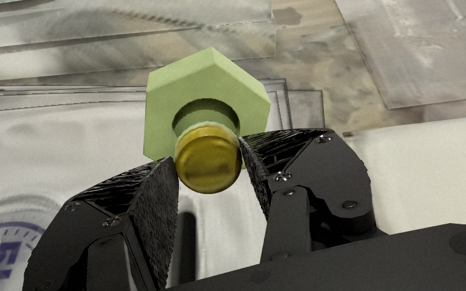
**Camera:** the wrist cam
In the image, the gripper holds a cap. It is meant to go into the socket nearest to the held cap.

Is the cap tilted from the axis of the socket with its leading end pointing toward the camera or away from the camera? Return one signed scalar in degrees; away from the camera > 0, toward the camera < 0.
6

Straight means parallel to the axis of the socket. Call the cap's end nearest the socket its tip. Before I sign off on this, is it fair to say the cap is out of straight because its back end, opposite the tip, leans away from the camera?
No

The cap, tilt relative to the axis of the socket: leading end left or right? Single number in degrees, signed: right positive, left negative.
0

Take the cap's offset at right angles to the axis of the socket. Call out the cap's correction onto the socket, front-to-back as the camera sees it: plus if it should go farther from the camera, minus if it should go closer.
-1.6 mm

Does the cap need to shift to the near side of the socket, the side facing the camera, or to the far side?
near
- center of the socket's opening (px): [206, 129]
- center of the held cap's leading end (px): [207, 151]
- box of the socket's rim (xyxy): [171, 97, 240, 159]
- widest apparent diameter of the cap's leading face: 66 px
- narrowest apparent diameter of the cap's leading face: 59 px
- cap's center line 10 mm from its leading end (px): [208, 161]
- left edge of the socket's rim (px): [171, 133]
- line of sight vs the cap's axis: 25°
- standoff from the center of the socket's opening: 17.3 mm
